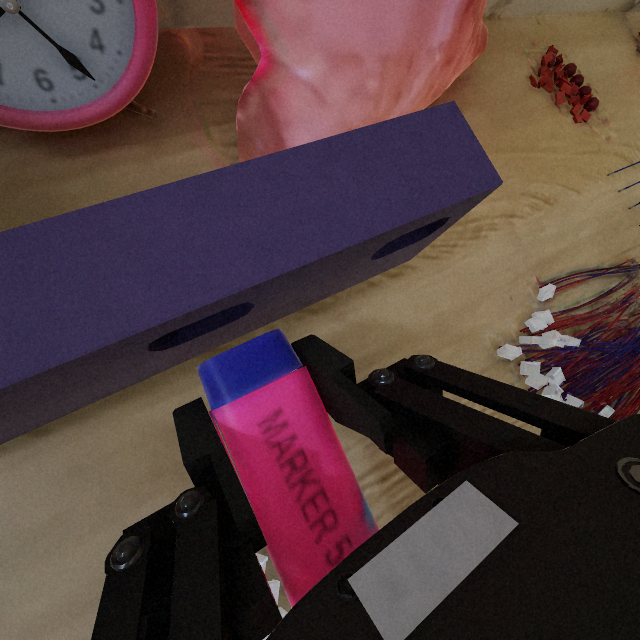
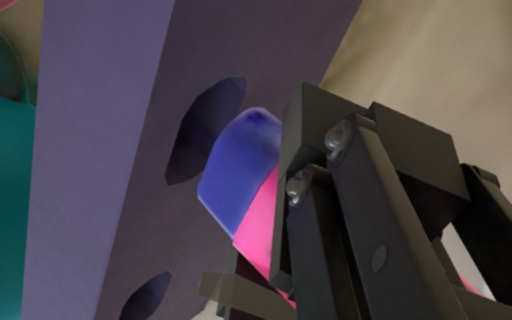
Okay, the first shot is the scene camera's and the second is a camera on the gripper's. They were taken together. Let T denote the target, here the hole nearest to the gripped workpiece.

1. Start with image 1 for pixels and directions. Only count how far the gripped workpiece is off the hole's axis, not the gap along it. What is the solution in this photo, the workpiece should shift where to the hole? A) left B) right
A
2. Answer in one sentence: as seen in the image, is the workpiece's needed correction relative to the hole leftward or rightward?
Its needed correction is leftward.
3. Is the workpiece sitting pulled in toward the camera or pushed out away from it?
Pulled in toward the camera, 4.9 mm.
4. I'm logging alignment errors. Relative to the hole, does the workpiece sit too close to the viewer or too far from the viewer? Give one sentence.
It sits too close to the viewer.
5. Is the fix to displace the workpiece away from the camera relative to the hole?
Yes
